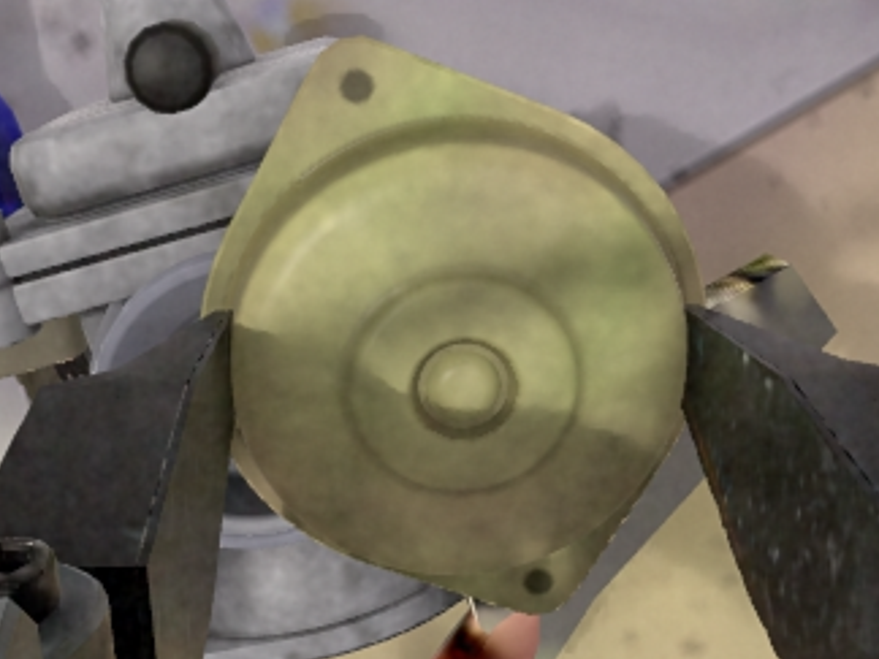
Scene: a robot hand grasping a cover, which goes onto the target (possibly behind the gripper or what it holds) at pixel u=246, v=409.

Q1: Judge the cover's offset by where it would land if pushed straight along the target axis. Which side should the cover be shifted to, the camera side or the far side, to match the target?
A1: The far side, 7.1 mm.

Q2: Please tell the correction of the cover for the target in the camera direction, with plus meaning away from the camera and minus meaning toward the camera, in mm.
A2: +7.1 mm

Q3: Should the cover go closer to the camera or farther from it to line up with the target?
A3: Farther

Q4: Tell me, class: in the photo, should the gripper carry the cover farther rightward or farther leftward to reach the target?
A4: It should carry it farther leftward.

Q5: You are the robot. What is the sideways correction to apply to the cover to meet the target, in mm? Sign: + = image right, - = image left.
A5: -22.4 mm

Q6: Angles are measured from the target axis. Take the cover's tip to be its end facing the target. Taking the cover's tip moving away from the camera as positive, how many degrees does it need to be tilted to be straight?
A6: 3°

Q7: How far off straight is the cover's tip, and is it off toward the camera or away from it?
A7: 3°, toward the camera

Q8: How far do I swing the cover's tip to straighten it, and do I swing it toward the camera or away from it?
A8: 3°, away from the camera
